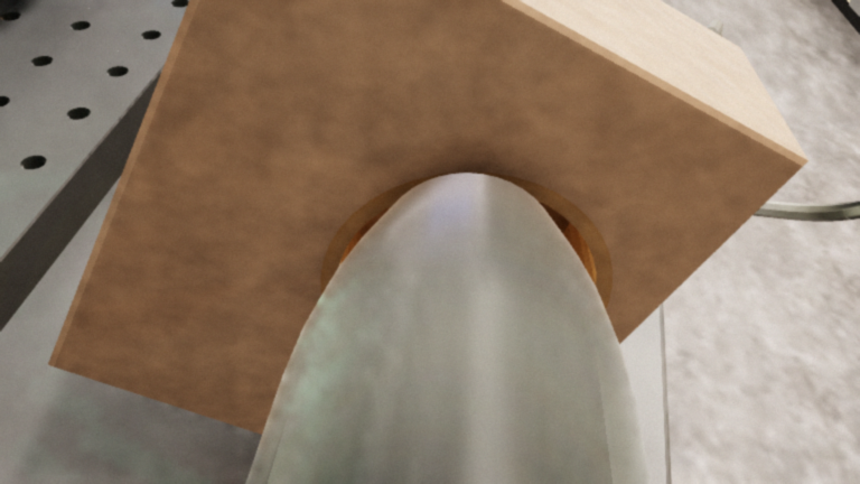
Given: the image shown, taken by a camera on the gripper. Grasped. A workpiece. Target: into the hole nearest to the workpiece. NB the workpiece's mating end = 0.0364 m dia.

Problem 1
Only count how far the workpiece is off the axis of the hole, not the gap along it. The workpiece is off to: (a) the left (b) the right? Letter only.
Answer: b
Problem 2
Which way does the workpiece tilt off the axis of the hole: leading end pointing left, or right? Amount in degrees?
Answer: Right, 3.8 degrees
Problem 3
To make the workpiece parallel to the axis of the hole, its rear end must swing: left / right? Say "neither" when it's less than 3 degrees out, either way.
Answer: Right
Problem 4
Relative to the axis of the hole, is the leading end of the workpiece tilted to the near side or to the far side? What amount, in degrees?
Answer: Far side, 6.8 degrees
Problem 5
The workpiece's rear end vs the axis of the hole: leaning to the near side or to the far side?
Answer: Near side
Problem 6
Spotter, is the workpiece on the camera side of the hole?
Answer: Yes
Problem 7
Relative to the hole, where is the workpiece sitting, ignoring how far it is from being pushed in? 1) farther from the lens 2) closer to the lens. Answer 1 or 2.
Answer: 2
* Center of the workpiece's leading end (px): [468, 244]
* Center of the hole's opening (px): [466, 291]
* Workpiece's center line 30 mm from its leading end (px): [457, 390]
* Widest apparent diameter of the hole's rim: 259 px
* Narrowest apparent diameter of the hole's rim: 189 px
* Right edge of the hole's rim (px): [596, 286]
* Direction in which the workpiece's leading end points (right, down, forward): [0.08, -0.55, 0.83]
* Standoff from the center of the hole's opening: 6.6 mm
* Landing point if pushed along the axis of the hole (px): [467, 216]
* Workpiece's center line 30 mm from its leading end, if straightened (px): [476, 411]
